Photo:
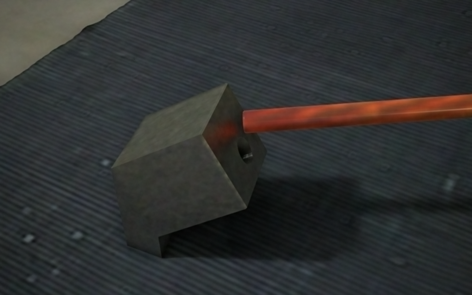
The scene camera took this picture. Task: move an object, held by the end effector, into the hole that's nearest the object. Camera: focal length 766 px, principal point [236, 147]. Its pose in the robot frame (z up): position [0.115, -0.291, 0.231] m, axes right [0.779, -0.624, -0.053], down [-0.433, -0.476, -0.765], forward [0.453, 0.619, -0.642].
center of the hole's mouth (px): [245, 150]
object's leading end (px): [244, 121]
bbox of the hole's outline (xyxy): [237, 136, 252, 164]
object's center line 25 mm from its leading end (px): [309, 117]
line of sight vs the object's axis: 83°
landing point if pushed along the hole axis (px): [235, 125]
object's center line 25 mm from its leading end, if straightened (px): [302, 100]
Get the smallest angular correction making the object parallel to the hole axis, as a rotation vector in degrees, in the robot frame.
[-15, -18, -5]
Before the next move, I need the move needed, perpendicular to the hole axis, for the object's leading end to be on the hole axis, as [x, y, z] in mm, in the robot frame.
[-1.3, -6.8, -7.8]
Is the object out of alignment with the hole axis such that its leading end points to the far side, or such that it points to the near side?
near side
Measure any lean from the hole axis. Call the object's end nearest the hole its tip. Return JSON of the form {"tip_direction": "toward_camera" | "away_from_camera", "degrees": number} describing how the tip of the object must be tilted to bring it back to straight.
{"tip_direction": "away_from_camera", "degrees": 18}
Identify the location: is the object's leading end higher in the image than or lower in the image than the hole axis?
higher
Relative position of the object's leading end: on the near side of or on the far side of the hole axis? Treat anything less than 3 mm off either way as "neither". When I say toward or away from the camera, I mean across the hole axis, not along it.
neither
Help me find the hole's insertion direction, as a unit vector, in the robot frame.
[-0.60, 0.65, -0.47]
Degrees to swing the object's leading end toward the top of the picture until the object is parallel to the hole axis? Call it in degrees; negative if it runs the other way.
-16
